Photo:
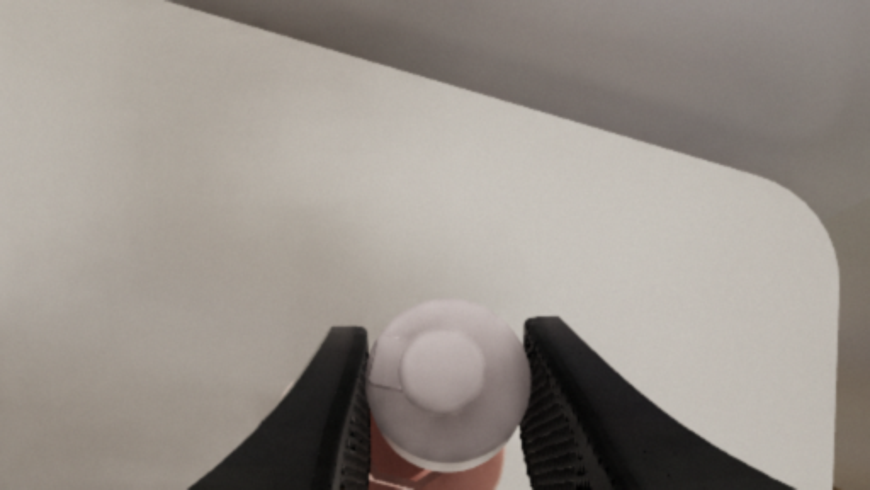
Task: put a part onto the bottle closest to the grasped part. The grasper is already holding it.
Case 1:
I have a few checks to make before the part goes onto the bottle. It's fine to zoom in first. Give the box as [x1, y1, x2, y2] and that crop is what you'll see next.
[250, 190, 550, 490]
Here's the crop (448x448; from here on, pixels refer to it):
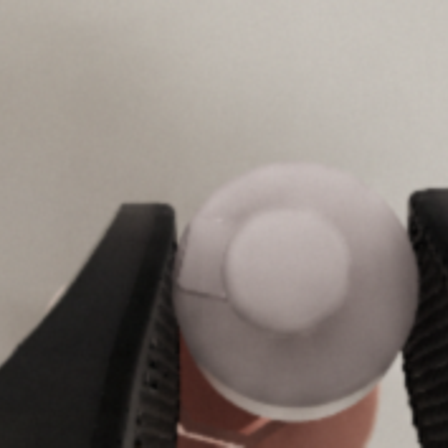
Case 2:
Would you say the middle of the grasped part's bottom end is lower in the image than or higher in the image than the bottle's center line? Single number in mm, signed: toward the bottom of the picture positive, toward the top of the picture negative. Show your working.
Leading end at [293, 305], bottle at [238, 356]
Gap along the axis ≈ 6.0 mm
Pushed straight on, it lands at [284, 311]
Its miss has a component of 45.4 px toward the top of the picture
Scale that way ≈ 8.72 px/mm
Offset = 45.4 / 8.72 = 5.2 mm
So: -5.2
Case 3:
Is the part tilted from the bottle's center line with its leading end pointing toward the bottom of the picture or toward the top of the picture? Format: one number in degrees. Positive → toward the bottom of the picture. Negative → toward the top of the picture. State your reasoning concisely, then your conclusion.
Leading end at [293, 305]
10 mm back along its center line: [294, 286]
If it were straight, that would be at [311, 294]
The difference has a component of 8.3 px toward the top of the picture
At about 9.66 px/mm, that's 8.3 / 9.66 = 0.9 mm
Its rear end leans asin(0.9 / 10) = 5° that way, so its leading end points toward the bottom of the picture
So: 5
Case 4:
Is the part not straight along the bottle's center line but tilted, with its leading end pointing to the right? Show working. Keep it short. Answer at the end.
Leading end at [293, 305]
10 mm back along its center line: [294, 286]
If it were straight, that would be at [311, 294]
The difference has a component of 15.8 px to the left
At about 9.33 px/mm, that's 15.8 / 9.33 = 1.7 mm
Its rear end leans asin(1.7 / 10) = 10° that way, so its leading end points to the right
So: Yes
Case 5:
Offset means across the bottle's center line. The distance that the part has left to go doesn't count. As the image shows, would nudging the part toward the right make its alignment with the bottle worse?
Yes
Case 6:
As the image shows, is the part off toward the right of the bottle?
Yes
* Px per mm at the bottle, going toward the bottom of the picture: 8.9
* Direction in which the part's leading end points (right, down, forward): [0.00, 0.39, 0.92]
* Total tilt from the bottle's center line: 11°
